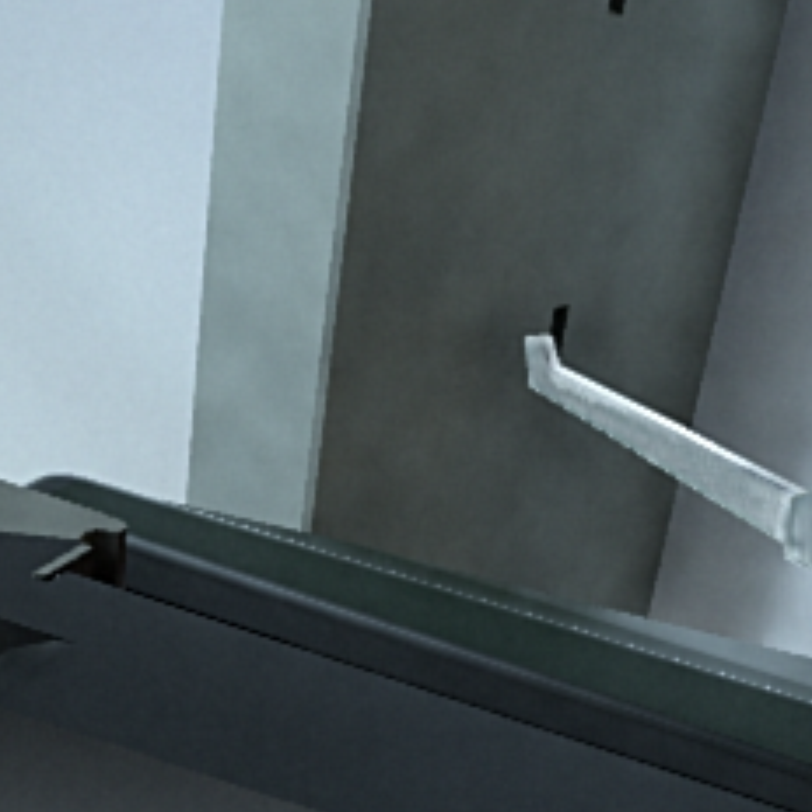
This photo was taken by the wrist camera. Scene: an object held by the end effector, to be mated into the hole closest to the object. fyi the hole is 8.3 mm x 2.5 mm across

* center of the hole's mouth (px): (555,340)
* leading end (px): (525,355)
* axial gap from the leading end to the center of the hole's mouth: 2.3 mm
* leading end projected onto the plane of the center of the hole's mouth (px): (508,345)

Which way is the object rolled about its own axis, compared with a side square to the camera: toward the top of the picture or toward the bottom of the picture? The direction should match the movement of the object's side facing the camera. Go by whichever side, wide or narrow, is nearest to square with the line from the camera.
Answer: down

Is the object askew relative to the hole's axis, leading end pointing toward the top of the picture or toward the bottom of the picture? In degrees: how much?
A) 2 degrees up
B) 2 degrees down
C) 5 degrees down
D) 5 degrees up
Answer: B

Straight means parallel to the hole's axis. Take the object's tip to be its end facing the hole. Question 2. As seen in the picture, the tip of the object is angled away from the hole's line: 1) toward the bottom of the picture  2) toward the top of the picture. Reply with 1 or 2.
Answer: 1

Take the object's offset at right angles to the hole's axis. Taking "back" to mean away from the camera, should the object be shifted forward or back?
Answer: back

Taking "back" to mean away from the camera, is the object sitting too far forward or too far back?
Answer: too far forward

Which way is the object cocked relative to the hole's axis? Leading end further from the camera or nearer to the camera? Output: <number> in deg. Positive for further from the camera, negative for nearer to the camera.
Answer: -1
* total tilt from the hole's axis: 2 degrees
